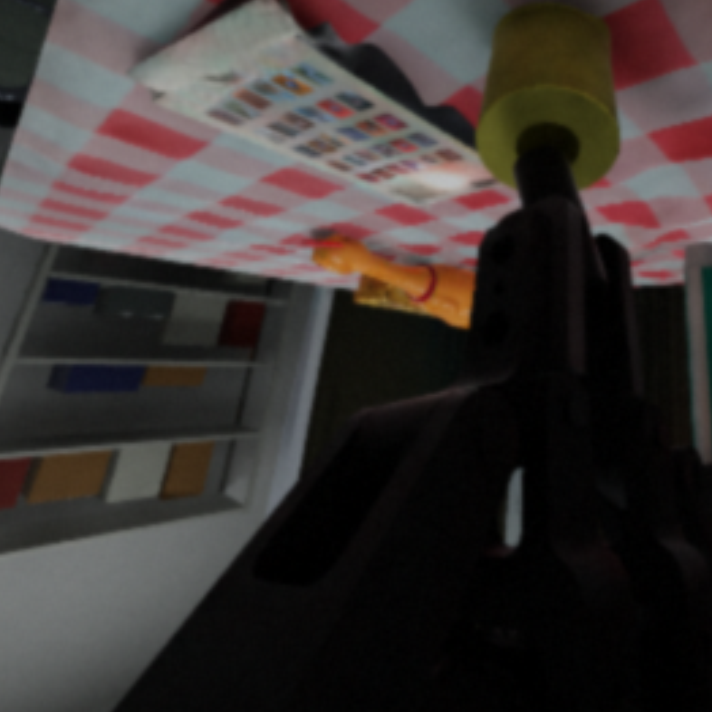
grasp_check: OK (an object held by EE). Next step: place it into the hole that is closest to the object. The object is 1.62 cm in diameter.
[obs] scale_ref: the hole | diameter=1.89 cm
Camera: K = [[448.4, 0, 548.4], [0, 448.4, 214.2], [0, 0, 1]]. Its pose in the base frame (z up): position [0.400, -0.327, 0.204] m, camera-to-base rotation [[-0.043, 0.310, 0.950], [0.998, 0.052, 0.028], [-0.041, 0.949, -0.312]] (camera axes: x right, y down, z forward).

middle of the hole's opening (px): (547, 148)
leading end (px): (540, 167)
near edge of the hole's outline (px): (548, 122)
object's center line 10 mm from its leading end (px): (548, 191)
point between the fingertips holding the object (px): (562, 258)
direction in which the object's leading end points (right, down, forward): [-0.21, -0.72, 0.66]
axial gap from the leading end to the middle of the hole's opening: 7.1 mm
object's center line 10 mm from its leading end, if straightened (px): (539, 193)
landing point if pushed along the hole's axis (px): (541, 150)
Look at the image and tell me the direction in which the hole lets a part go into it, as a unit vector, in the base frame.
[0.37, 0.00, -0.93]
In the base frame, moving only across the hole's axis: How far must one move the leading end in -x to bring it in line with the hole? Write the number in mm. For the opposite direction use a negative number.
0.8
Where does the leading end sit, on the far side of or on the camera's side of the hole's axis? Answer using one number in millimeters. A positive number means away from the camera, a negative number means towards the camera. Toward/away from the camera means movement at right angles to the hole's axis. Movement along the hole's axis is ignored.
0.8
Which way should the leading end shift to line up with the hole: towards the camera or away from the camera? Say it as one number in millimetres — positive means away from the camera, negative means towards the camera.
-0.8
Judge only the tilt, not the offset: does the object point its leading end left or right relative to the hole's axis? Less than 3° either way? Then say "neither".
left
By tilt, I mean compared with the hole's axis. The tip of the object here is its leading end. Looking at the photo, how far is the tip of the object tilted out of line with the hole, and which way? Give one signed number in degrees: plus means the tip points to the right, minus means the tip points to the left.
-13°
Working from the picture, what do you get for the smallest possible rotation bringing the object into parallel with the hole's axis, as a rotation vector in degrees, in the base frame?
[12, 3, 5]
